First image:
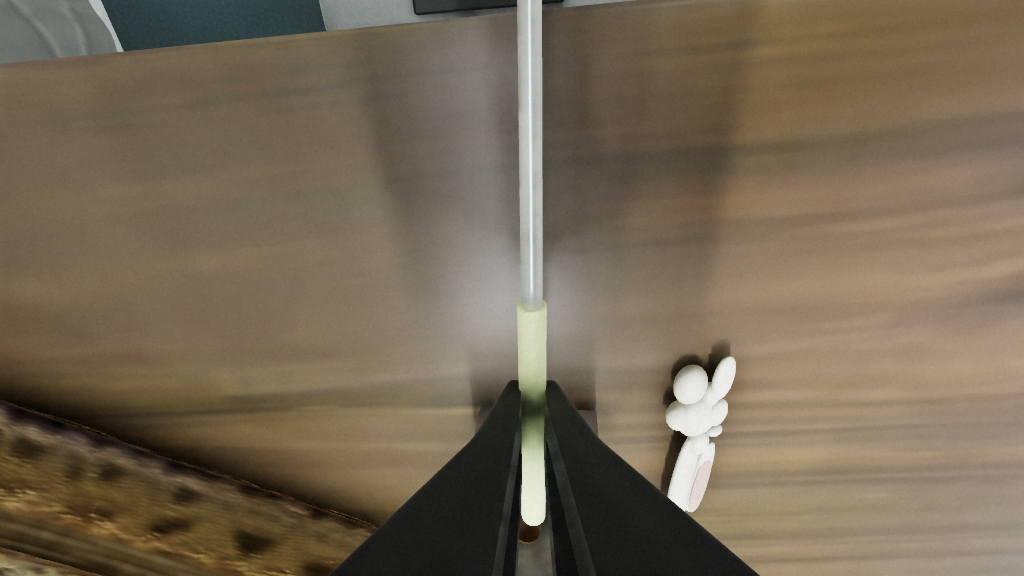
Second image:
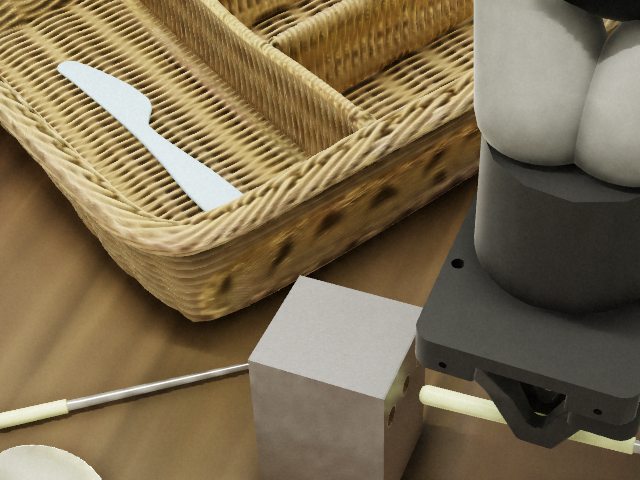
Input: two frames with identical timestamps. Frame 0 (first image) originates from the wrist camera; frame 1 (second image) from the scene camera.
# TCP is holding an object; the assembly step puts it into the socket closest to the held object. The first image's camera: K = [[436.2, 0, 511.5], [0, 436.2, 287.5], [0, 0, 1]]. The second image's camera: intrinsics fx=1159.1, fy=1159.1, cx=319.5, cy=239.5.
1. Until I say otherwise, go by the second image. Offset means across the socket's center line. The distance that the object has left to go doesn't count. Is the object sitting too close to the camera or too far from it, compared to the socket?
Too close
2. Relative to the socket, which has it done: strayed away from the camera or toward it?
toward
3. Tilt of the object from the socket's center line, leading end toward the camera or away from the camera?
away
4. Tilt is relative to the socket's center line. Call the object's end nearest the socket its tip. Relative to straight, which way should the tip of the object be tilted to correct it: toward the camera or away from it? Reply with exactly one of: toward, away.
toward
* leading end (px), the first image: (533, 517)
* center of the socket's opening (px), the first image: (527, 530)
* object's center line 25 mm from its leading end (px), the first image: (533, 467)
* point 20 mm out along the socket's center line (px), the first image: (526, 488)
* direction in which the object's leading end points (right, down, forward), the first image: [0.03, 0.84, 0.54]
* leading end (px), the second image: (420, 393)
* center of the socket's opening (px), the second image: (406, 385)
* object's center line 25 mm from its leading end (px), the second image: (484, 409)
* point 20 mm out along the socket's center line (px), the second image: (456, 399)
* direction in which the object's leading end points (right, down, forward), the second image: [-0.92, -0.19, 0.35]
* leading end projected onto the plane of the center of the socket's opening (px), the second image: (404, 388)
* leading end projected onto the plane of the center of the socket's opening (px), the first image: (533, 530)
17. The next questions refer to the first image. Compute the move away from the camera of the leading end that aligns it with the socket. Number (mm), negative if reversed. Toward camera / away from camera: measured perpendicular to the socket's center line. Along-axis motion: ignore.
0.2
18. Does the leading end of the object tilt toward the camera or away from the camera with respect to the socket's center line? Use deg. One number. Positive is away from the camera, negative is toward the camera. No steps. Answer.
4
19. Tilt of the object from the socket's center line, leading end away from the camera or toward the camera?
away
